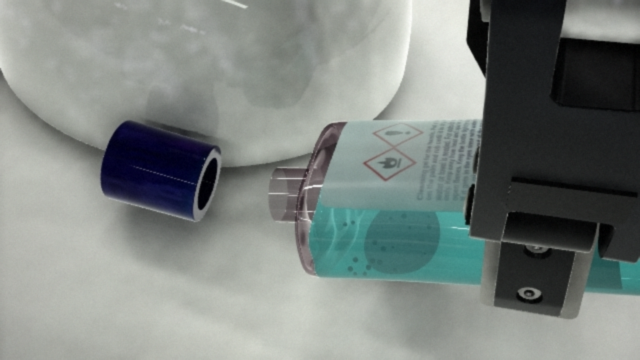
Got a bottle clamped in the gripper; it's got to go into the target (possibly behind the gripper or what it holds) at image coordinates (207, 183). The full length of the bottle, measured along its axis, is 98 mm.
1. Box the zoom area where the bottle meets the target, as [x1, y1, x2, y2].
[90, 0, 450, 360]
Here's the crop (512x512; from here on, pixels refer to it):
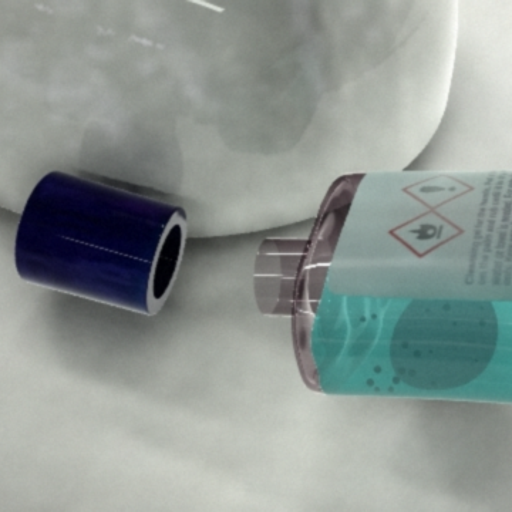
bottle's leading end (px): (267, 276)
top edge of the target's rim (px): (176, 223)
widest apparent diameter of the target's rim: 77 px
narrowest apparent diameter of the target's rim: 19 px
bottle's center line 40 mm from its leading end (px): (474, 282)
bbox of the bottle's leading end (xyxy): [253, 238, 281, 315]
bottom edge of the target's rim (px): (156, 299)
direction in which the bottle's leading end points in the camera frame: [-0.95, -0.02, 0.30]
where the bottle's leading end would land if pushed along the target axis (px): (167, 250)
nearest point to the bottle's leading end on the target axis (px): (266, 287)
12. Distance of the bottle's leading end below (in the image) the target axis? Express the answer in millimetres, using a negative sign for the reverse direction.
-2.0
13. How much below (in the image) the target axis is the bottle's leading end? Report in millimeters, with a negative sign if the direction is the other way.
-2.0
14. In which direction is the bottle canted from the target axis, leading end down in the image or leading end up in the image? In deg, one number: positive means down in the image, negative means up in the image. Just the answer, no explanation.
12
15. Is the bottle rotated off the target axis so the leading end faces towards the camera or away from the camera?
away
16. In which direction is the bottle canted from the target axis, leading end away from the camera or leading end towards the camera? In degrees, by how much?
away, 12°
